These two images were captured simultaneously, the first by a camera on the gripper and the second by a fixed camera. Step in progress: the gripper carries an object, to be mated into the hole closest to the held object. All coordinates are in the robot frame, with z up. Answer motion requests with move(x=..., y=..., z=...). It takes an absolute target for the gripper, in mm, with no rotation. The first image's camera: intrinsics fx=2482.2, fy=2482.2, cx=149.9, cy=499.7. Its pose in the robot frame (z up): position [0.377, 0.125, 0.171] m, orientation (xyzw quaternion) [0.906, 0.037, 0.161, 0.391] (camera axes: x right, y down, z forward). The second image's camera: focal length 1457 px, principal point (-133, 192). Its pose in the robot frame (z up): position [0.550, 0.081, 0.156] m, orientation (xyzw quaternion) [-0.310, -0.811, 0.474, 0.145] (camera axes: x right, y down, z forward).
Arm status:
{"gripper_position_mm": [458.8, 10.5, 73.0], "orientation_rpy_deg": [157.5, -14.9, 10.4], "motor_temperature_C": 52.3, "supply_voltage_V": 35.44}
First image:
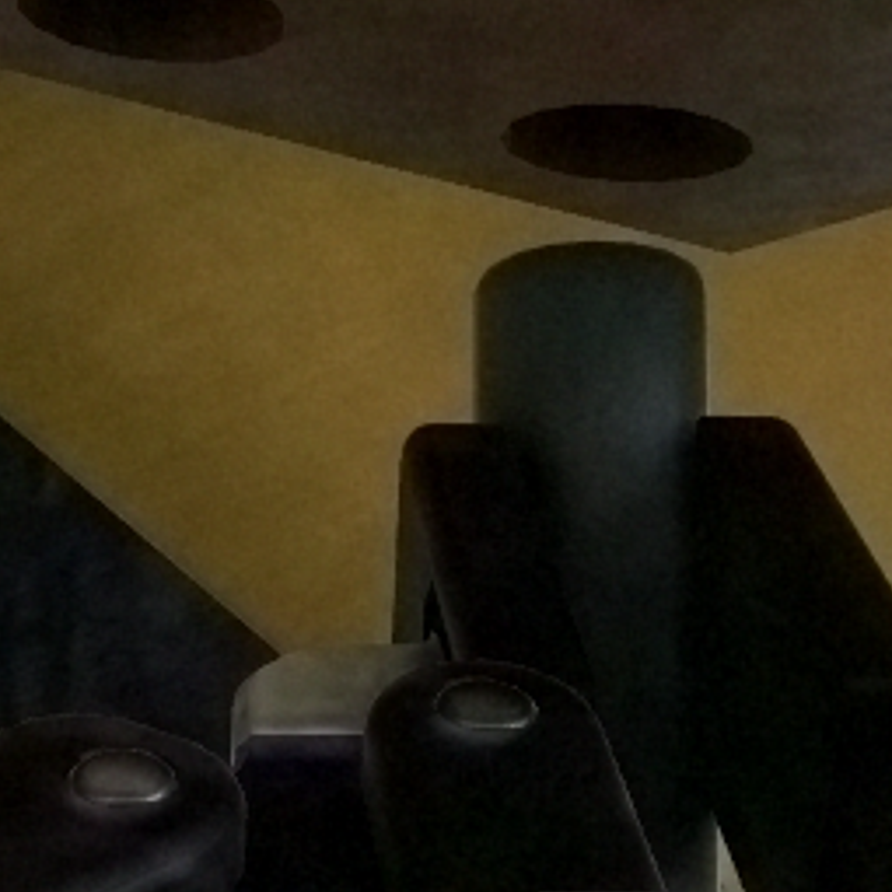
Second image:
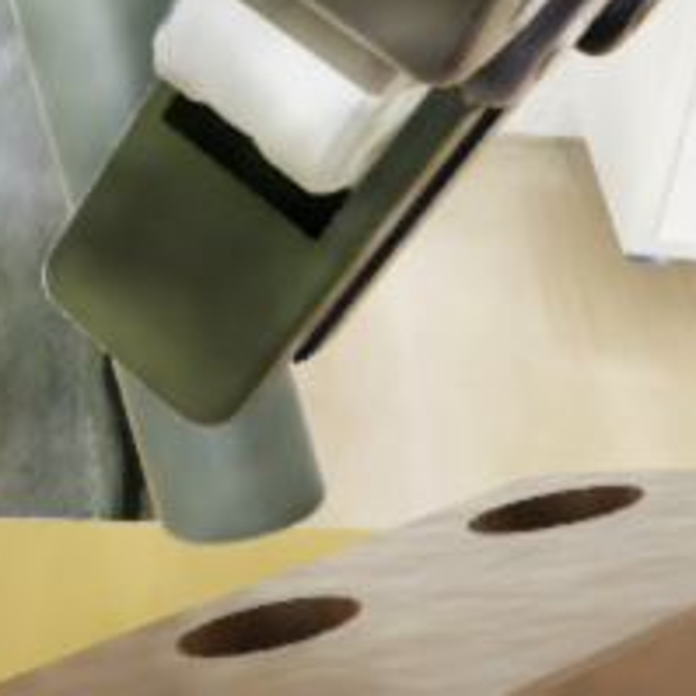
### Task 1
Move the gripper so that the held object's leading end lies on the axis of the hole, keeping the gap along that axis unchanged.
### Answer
move(x=460.6, y=10.7, z=73.7)
